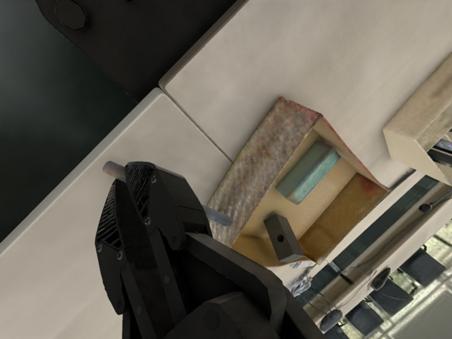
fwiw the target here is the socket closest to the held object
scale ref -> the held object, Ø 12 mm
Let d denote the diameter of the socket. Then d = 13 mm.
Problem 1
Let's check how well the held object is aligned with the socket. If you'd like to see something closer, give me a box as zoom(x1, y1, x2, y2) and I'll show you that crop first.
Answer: zoom(220, 190, 330, 300)
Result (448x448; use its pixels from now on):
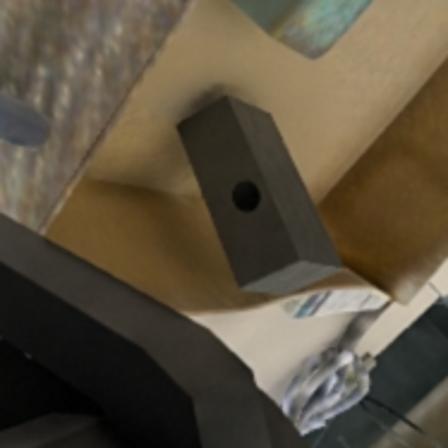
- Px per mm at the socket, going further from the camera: 2.2
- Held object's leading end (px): [39, 133]
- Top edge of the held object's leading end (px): [45, 115]

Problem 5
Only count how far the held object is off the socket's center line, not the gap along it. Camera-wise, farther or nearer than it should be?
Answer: Nearer

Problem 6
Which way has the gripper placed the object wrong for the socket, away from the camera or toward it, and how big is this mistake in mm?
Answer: Toward the camera, 7.1 mm.
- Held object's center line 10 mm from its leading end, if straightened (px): [16, 127]
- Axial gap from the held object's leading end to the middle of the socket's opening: 142.1 mm
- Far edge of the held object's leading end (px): [27, 130]
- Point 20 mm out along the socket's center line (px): [222, 189]
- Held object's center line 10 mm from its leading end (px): [16, 122]
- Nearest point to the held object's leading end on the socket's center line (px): [21, 135]
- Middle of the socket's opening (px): [246, 196]

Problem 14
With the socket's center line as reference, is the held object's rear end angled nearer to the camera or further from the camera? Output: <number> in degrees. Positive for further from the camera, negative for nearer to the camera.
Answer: 4
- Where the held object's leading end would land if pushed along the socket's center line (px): [262, 196]
